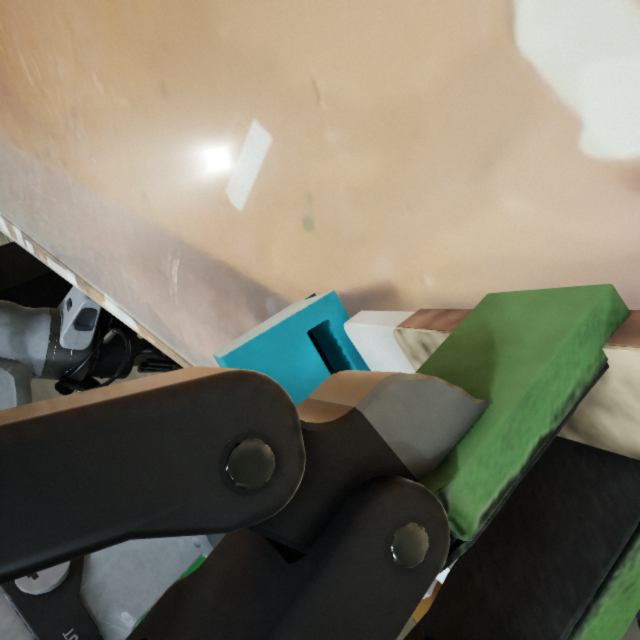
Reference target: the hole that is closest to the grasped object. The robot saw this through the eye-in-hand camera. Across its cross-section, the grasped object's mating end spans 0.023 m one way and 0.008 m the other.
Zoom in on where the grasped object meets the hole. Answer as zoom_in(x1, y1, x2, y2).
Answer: zoom_in(250, 220, 420, 390)
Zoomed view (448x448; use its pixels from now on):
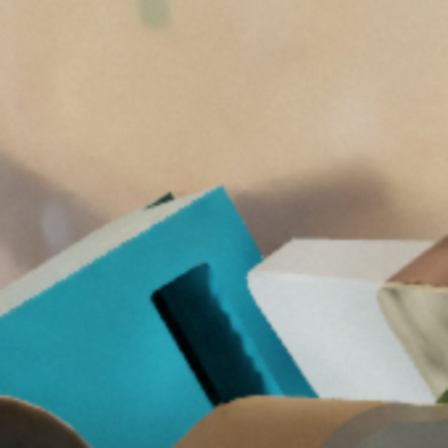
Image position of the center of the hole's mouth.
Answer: (223, 356)
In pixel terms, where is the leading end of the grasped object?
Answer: (306, 326)
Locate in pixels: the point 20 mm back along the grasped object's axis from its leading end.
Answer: (371, 338)
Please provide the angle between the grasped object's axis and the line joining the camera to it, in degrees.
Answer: 22
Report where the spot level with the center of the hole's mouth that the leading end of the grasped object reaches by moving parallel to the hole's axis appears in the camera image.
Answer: (295, 326)
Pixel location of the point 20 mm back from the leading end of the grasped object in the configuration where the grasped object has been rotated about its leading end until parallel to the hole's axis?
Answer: (367, 328)
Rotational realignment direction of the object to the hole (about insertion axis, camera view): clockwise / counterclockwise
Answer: clockwise
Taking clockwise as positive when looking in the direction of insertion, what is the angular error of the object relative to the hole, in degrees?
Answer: -5°
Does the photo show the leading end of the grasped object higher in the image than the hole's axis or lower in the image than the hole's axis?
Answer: higher
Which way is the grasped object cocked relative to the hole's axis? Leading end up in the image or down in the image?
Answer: up
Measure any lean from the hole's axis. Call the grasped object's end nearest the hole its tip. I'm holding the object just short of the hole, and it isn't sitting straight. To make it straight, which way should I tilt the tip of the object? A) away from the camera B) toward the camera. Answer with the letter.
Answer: A
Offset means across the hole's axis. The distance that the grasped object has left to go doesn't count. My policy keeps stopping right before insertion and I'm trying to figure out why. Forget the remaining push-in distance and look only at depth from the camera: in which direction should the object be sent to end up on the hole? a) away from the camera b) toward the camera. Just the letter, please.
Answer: b
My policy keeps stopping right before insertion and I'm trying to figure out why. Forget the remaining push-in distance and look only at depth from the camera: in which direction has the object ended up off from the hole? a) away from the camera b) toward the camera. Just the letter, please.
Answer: a
